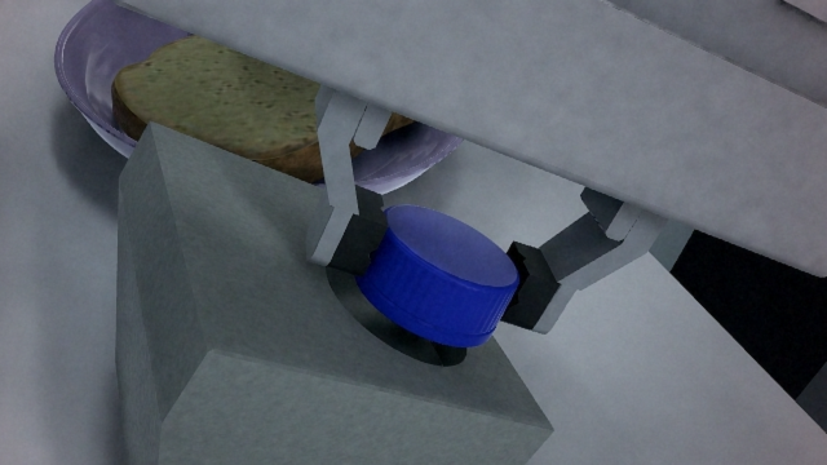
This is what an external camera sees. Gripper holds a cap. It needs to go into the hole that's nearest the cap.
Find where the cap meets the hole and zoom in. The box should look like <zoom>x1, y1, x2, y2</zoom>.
<zoom>220, 165, 520, 465</zoom>
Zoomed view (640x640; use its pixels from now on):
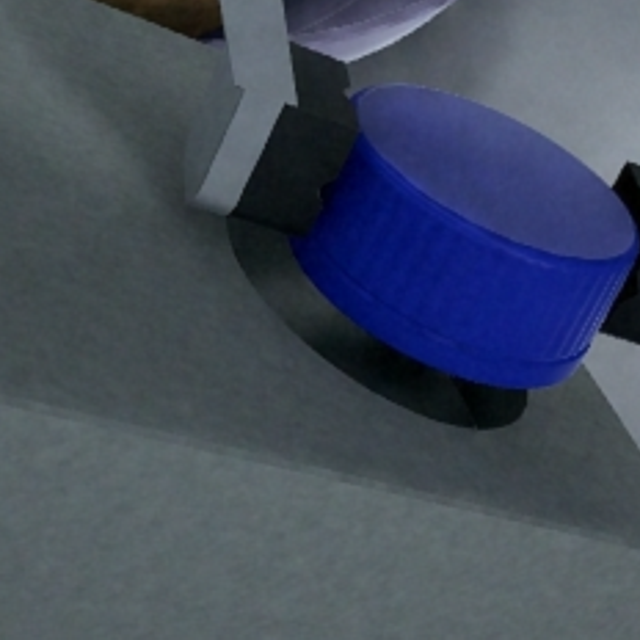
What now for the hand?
Tilt the cap's rear end 7° right and 4° farther from the camera, pivoting on its leading end. Shift the cap 4.2 mm left. Then push it straight in.
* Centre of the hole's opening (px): [381, 302]
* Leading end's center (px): [435, 285]
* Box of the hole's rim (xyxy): [228, 187, 527, 429]
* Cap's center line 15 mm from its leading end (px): [488, 187]
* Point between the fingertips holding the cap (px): [437, 268]
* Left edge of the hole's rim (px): [238, 196]
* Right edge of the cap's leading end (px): [577, 367]
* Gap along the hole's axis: 6.2 mm
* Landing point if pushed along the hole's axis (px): [408, 322]
